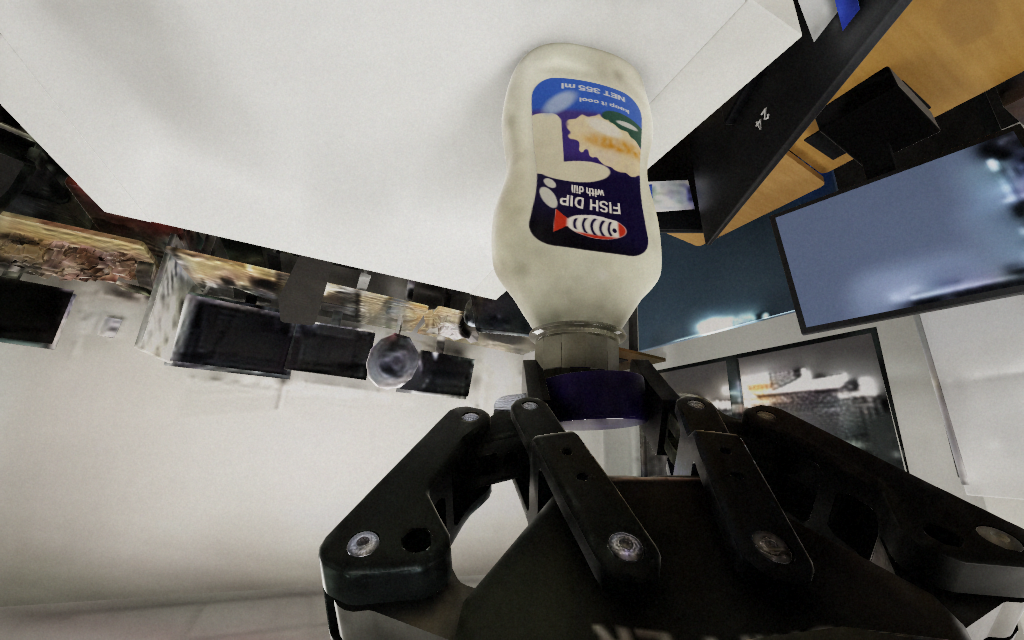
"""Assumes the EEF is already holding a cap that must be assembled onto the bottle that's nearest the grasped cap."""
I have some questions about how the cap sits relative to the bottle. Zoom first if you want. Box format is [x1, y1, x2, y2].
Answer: [490, 300, 700, 510]
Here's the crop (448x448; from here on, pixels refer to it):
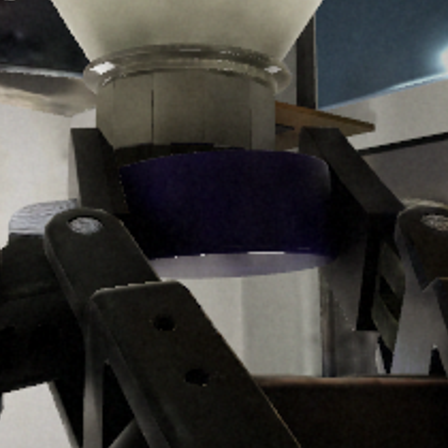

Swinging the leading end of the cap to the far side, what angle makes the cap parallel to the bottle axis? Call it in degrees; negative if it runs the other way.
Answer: -1

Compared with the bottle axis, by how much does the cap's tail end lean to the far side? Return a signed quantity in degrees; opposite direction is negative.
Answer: -1

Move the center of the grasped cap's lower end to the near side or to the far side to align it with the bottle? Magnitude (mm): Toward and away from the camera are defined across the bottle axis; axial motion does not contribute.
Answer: far side, 6 mm

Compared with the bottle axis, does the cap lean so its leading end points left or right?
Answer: left
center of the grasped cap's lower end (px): (213, 173)
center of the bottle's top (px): (184, 162)
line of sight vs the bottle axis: 79 degrees
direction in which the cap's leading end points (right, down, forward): [-0.01, -0.93, 0.36]
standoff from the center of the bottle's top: 3 mm
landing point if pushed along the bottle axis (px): (213, 157)
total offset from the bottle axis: 8 mm
